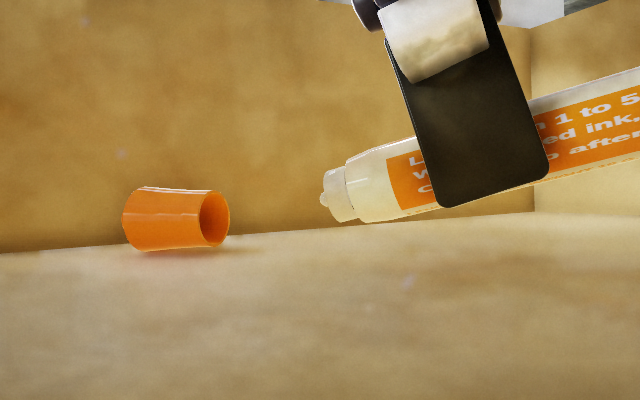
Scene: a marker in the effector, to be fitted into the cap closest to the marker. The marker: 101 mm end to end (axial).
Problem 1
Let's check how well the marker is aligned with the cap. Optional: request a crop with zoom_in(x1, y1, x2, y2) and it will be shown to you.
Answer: zoom_in(130, 0, 480, 350)
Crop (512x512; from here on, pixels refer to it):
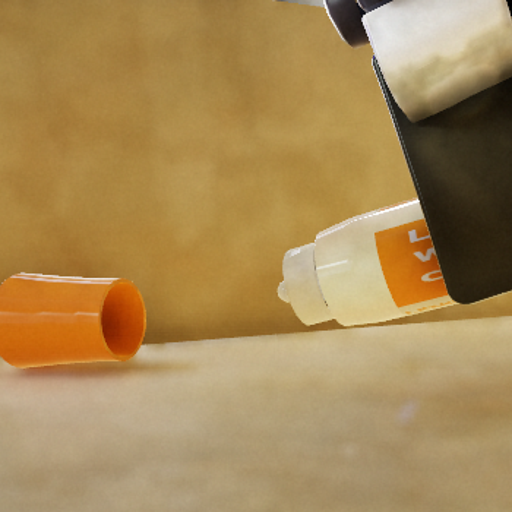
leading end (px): [278, 293]
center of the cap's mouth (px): [123, 319]
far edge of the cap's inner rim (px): [144, 318]
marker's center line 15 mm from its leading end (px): [363, 270]
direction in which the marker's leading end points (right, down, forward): [-0.90, 0.25, 0.37]
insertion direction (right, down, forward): [-0.92, 0.02, 0.39]
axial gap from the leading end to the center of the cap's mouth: 33 mm
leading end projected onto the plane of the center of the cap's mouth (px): [111, 297]

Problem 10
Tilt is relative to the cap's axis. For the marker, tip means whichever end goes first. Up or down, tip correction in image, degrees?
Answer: Up 13°

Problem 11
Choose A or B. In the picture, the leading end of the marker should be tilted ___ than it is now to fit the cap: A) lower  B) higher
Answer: B

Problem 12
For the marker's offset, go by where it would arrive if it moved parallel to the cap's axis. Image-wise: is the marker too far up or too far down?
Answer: Too far up

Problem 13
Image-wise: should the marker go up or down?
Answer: Down

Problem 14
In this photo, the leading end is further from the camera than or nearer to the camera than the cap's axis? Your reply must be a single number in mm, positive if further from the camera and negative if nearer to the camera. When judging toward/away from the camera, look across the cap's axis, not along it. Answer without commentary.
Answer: -4
